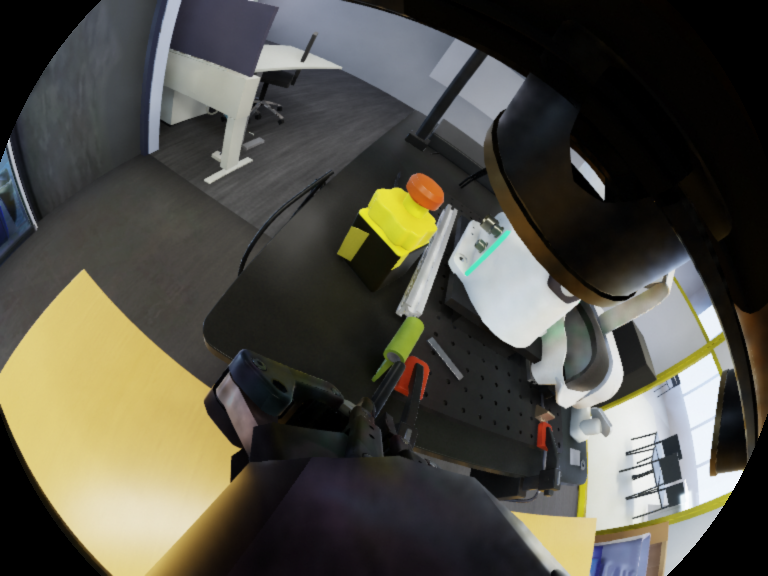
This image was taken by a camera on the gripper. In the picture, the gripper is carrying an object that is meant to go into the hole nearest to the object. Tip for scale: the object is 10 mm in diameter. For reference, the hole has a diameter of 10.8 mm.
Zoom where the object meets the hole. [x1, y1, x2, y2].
[360, 320, 460, 420]
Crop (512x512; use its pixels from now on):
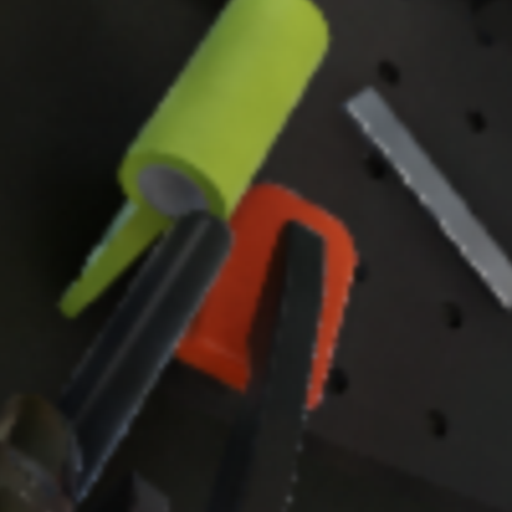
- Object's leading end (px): [209, 224]
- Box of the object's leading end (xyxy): [182, 202, 237, 246]
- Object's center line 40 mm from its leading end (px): [86, 421]
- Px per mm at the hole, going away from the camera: 3.8
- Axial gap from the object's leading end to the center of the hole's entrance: 3 mm
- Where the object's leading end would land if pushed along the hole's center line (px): [217, 212]
